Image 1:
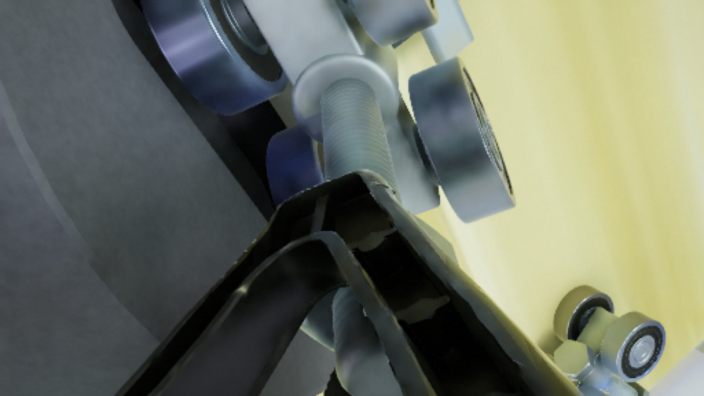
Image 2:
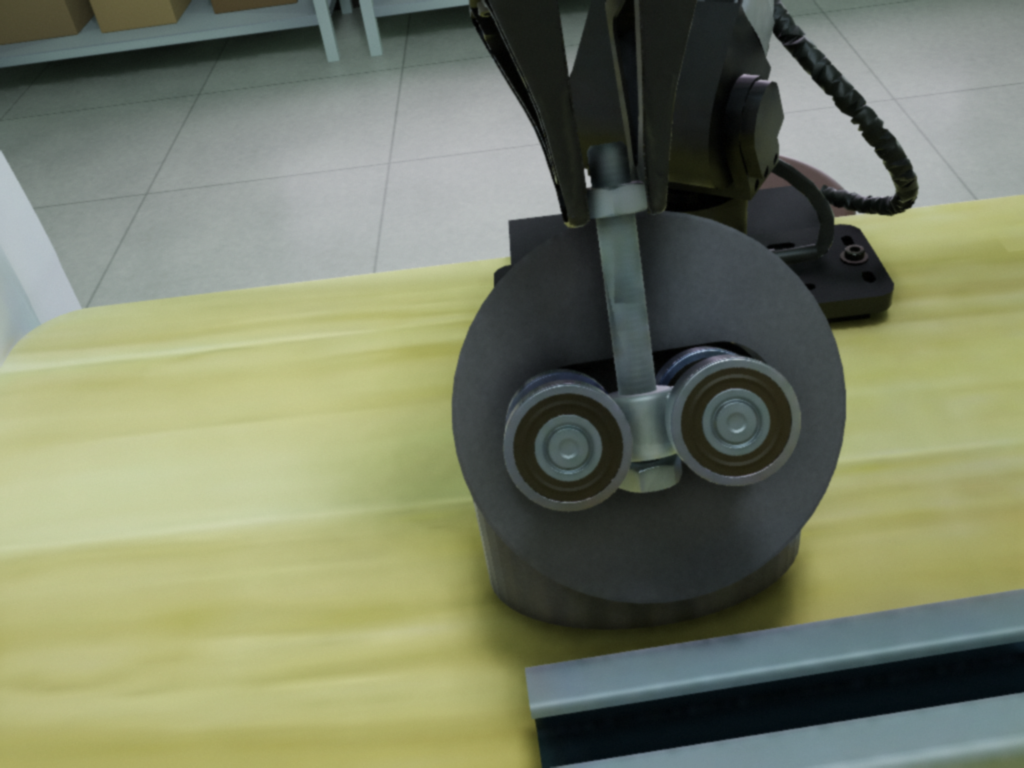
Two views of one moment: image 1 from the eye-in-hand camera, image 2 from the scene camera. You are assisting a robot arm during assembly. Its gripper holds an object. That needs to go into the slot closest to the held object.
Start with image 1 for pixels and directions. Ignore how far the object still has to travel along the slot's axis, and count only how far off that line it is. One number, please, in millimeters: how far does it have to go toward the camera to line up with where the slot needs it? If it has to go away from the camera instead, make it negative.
+1.6 mm
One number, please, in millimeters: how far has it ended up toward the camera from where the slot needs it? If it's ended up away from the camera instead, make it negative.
-1.6 mm
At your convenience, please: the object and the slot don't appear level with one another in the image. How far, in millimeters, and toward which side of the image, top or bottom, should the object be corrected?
Toward the top, 5.4 mm
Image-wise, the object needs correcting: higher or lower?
Higher
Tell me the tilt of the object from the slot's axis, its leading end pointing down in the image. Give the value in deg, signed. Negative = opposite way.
-1
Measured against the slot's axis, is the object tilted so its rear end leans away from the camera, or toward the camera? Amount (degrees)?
Away, 1°
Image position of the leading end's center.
(253, 126)
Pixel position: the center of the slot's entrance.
(234, 107)
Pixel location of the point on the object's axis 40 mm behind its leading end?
(420, 52)
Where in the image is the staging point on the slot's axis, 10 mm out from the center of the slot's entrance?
(273, 88)
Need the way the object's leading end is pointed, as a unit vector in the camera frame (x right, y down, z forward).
[-0.89, 0.34, 0.29]
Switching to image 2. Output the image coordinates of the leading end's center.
(632, 412)
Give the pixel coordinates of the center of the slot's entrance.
(649, 410)
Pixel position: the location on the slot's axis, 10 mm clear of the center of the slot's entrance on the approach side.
(654, 414)
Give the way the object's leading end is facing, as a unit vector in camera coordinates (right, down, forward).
[0.01, -0.10, 0.99]
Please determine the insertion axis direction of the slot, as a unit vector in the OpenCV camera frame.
[-0.02, -0.09, 1.00]
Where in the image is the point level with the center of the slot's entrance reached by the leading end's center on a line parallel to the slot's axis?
(632, 412)
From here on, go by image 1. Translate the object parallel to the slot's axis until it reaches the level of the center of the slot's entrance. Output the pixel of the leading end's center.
(248, 128)
